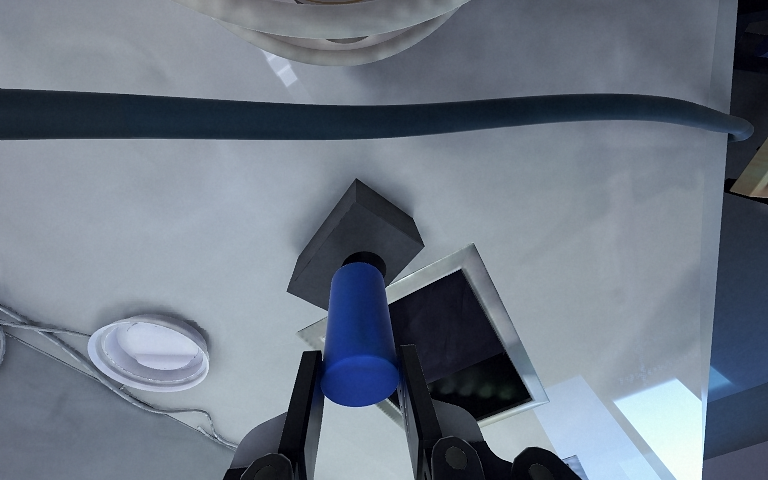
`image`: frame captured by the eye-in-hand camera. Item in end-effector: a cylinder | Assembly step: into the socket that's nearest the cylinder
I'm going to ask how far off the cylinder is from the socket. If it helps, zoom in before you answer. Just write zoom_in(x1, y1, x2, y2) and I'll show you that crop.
zoom_in(200, 200, 450, 450)
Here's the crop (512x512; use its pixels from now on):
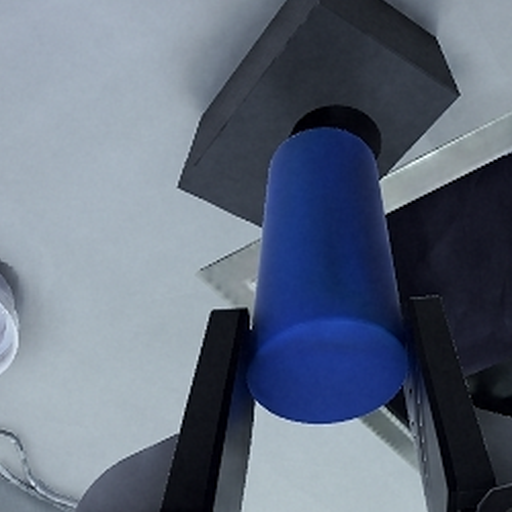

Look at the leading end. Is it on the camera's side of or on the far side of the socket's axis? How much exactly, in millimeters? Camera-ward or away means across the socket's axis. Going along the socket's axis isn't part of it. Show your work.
Leading end at (323, 172), socket at (335, 145)
Gap along the axis ≈ 27.3 mm
Pushed straight in, it lands at (323, 118)
Its miss has a component of 26.6 px towards the camera
Scale that way ≈ 2.58 px/mm
Offset = 26.6 / 2.58 = 10.3 mm
Answer: 10.3 mm to the camera's side

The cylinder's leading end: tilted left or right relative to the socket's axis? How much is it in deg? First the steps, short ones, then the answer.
Leading end at (323, 172)
50 mm back along its center line: (328, 324)
If it were straight, that would be at (323, 330)
The difference has a component of 5.2 px right
At about 5.09 px/mm, that's 5.2 / 5.09 = 1.0 mm
Its tail end leans asin(1.0 / 50) = 1° that way, so its leading end points left
Answer: 1° left

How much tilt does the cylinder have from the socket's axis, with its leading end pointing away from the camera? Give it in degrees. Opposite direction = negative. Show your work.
If it were straight, the cylinder would be seen about 38° from end-on
It's seen about 36° from end-on
Its tail end leans 38 - 36 = 2° towards the camera, so its leading end points away from the camera
Answer: 2

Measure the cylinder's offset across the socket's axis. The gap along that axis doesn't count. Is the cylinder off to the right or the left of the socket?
It's off to the left.

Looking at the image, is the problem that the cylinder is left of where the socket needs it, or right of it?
It's left of it.

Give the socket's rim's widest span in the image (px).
93

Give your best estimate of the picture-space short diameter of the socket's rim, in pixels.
76

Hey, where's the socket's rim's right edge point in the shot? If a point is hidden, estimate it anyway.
(382, 143)

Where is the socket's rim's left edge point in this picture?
(288, 146)

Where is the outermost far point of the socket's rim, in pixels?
(335, 181)

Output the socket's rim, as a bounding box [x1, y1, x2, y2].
[288, 105, 381, 181]

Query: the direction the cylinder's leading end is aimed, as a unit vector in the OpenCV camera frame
[-0.10, -0.46, 0.88]
